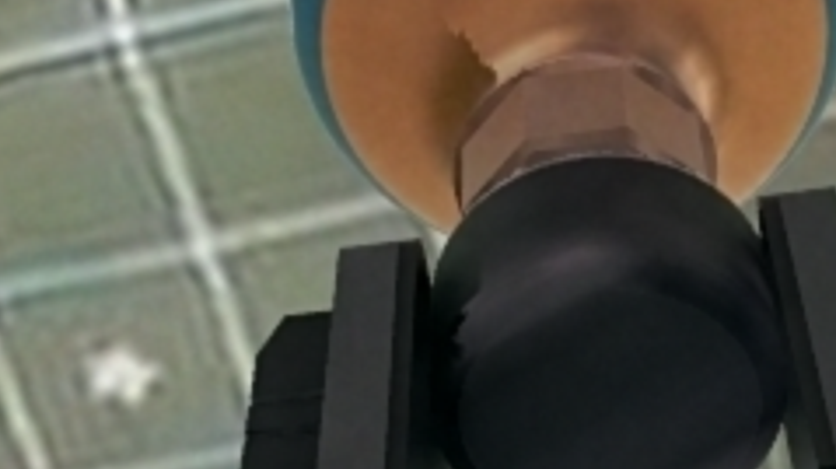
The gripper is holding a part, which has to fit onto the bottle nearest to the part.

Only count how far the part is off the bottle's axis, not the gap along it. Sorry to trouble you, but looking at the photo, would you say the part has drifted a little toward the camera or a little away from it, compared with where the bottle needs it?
toward
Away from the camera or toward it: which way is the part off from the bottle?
toward
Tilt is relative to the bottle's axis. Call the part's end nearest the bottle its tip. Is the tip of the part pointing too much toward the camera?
Yes
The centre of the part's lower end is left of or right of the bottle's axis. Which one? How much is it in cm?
right, 0.05 cm
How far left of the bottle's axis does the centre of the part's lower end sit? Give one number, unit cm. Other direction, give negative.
-0.05
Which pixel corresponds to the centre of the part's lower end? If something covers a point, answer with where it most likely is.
(601, 283)
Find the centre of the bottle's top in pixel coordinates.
(592, 238)
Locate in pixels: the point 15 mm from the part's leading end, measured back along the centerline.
(609, 393)
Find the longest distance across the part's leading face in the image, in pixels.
333 px
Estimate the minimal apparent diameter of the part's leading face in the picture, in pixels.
267 px
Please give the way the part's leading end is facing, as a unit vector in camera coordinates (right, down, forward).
[-0.07, -0.49, 0.87]
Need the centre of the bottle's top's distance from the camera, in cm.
22.1 cm
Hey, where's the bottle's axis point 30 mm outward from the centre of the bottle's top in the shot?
(607, 431)
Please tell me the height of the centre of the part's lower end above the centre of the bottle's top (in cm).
1.24 cm
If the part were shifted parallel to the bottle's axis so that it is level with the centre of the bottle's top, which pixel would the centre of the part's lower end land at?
(595, 210)
